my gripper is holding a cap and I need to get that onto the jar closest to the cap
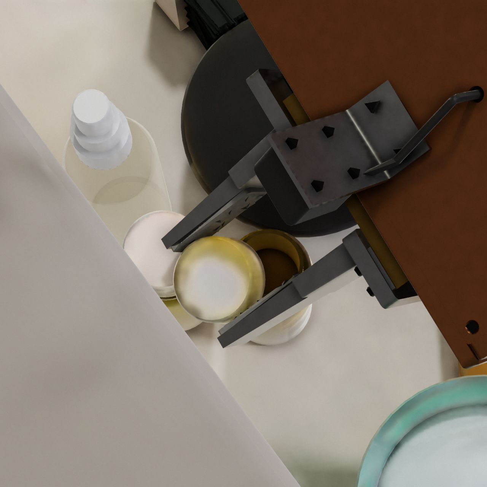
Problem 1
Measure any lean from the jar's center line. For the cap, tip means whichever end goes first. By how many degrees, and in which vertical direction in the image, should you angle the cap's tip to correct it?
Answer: 10.0° down

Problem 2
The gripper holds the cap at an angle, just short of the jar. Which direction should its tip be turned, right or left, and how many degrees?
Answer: Left, 19.4 degrees

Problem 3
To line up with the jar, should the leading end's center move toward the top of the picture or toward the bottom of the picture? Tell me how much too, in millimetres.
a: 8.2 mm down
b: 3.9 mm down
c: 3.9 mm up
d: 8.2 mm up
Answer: d

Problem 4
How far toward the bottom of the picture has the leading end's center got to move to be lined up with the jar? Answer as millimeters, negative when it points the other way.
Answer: -8.2
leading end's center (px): (225, 280)
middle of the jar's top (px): (268, 263)
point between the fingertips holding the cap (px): (205, 289)
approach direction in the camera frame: [0.02, 0.24, 0.97]

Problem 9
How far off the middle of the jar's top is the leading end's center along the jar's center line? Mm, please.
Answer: Can't tell exactly when looking along the axis: roughly 0 to 20 mm. A side view would help.
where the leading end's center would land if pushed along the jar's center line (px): (226, 285)
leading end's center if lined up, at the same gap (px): (268, 258)
